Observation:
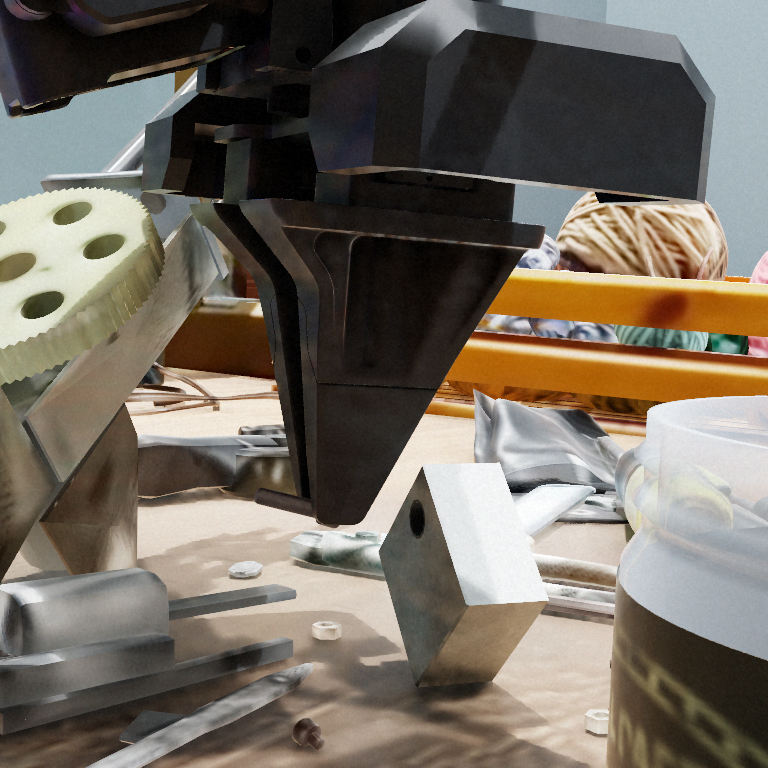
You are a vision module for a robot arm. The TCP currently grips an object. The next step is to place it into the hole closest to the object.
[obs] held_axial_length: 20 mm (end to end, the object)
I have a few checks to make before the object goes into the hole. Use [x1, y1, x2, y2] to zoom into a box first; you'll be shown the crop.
[200, 360, 430, 590]
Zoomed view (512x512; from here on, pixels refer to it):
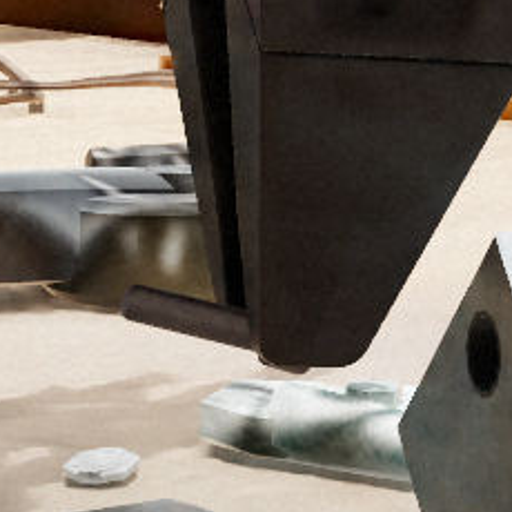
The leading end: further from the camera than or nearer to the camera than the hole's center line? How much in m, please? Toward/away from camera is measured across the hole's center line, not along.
Nearer, 0.0008 m
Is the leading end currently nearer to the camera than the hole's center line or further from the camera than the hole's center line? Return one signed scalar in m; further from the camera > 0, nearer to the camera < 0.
-0.0008
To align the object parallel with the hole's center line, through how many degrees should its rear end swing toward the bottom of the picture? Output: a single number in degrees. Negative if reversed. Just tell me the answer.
15
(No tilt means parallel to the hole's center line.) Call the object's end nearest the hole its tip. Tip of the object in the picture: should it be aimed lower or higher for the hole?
higher
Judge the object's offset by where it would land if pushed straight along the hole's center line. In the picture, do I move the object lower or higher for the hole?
Move it lower in the picture.
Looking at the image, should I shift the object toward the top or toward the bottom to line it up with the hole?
Shift it toward the bottom of the image.
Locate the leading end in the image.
(310, 345)
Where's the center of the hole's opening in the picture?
(483, 354)
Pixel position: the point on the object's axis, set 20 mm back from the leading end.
(127, 301)
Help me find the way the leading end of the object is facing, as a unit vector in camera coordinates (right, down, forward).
[0.91, 0.25, 0.34]
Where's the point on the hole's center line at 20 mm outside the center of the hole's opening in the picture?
(304, 361)
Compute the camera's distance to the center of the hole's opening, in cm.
31.8 cm
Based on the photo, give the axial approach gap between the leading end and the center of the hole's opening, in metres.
0.0196 m
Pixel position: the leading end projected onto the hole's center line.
(308, 360)
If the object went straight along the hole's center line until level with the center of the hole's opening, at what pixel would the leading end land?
(485, 339)
